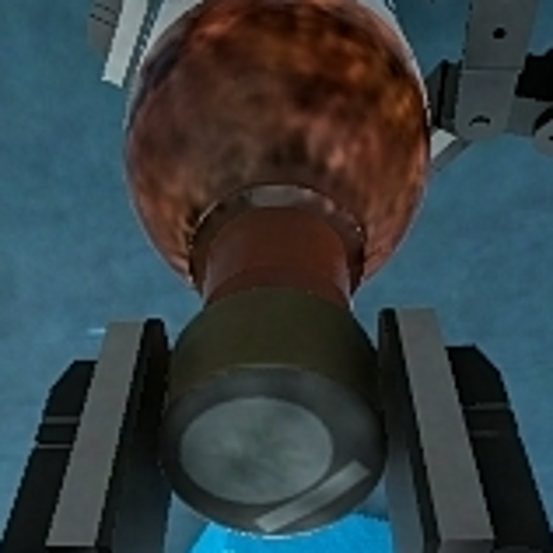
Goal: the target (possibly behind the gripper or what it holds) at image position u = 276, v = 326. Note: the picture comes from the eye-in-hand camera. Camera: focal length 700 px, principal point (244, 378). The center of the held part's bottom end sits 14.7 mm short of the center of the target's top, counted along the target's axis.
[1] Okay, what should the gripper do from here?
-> Tilt the held part's rear end 10° further from the camera, pivoting on its leading end. Shift the held part 2.5 mm further from the camera. Then guide it straight on.
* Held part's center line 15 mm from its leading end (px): (272, 446)
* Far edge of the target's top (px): (276, 381)
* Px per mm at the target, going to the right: 6.1
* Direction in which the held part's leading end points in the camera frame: [0.04, -0.57, 0.82]
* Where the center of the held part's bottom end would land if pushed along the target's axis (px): (273, 315)
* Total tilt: 10°
